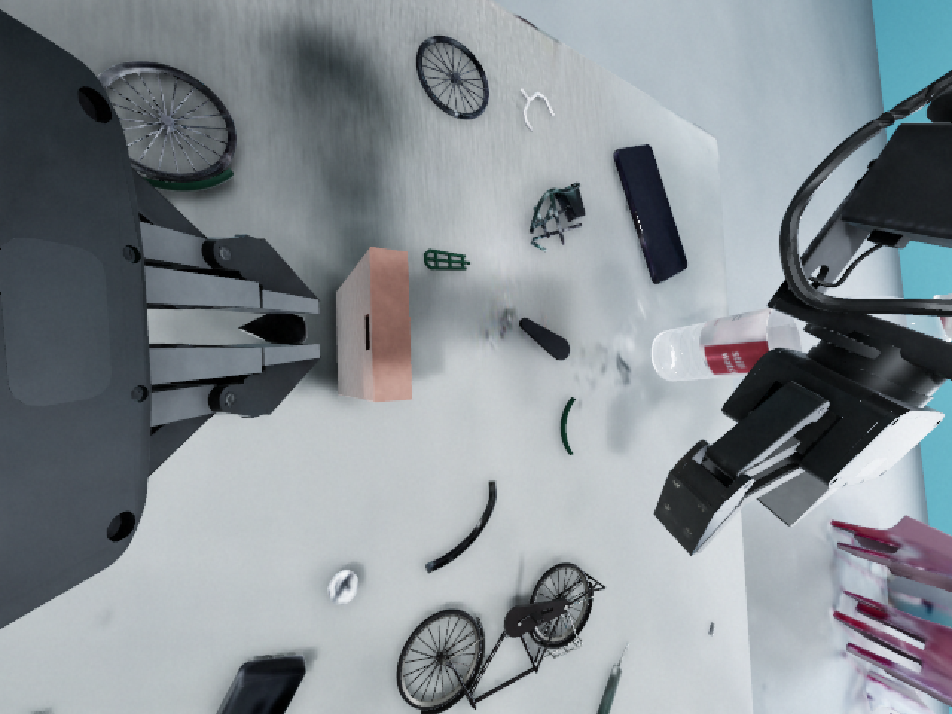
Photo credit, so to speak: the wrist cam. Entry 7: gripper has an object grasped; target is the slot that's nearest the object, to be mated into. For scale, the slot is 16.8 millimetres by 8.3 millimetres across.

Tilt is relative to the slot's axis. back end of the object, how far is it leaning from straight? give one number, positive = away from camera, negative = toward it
+14°
